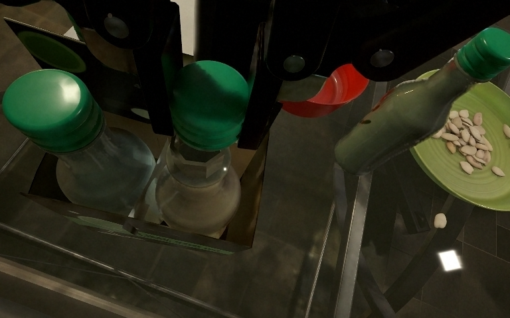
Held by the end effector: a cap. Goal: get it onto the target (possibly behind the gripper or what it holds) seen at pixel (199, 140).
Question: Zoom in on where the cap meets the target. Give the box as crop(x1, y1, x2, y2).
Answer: crop(140, 50, 260, 170)
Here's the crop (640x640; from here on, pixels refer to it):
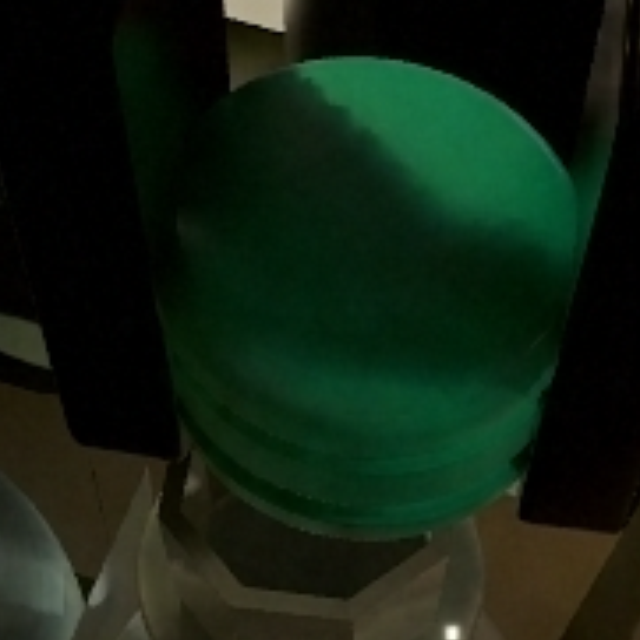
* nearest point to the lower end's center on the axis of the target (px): (313, 456)
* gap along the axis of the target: 3.8 mm
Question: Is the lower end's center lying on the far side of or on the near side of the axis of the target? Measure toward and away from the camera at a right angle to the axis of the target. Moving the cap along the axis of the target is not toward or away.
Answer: far side
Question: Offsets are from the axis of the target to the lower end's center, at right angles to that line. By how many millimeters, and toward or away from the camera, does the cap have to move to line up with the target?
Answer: 6.8 mm toward the camera.
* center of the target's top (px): (313, 482)
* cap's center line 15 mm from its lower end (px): (374, 238)
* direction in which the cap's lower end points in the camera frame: [-0.18, 0.37, 0.91]
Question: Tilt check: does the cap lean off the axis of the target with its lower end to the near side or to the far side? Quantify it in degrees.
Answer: far side, 1°
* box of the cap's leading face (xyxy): [168, 208, 557, 544]
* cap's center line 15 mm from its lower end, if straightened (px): (376, 235)
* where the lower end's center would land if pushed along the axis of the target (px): (366, 396)
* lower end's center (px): (368, 368)
